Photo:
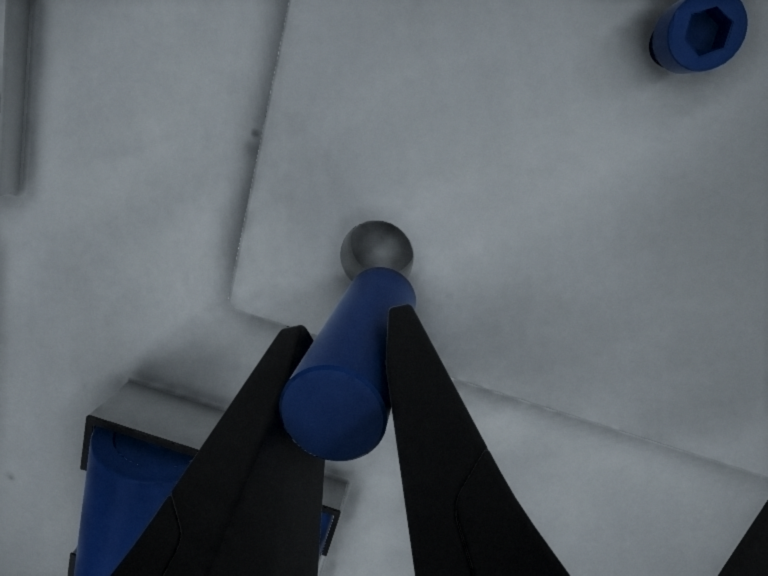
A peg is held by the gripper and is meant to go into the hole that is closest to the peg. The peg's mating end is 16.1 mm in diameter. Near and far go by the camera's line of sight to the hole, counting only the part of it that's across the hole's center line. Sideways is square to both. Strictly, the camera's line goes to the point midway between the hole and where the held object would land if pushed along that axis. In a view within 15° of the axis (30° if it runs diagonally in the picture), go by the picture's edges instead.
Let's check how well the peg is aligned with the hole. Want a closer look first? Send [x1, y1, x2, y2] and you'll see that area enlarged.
[280, 160, 560, 440]
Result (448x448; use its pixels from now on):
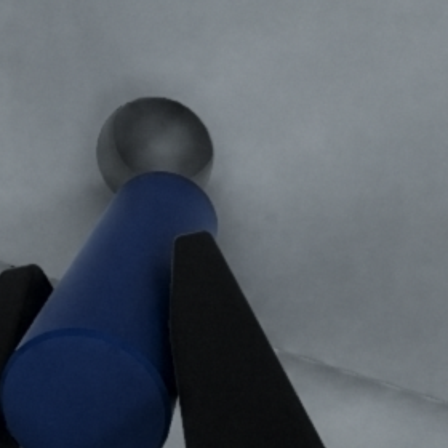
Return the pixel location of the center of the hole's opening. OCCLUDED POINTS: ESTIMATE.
(154, 155)
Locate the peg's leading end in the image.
(162, 223)
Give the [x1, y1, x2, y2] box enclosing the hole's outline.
[97, 97, 213, 210]
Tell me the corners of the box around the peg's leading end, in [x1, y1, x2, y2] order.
[108, 170, 218, 274]
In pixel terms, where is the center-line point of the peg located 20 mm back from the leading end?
(139, 279)
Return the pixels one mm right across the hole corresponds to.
6.9
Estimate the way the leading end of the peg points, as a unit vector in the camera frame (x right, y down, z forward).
[0.14, -0.32, 0.94]
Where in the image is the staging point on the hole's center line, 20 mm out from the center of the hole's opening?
(134, 197)
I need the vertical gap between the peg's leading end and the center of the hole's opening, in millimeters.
3
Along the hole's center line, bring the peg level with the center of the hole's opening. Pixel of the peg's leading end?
(164, 217)
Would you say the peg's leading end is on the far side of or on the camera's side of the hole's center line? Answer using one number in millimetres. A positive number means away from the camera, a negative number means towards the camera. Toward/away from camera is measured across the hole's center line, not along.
8
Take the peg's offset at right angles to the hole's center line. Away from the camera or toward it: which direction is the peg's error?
Away from the camera.
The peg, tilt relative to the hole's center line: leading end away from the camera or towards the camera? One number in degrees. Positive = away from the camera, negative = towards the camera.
-1
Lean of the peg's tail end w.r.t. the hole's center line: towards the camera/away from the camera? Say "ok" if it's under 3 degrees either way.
ok
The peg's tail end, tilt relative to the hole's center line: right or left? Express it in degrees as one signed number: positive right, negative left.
-1
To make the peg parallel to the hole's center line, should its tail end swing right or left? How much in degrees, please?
1 degree right
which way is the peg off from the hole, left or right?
right
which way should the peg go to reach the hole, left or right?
left
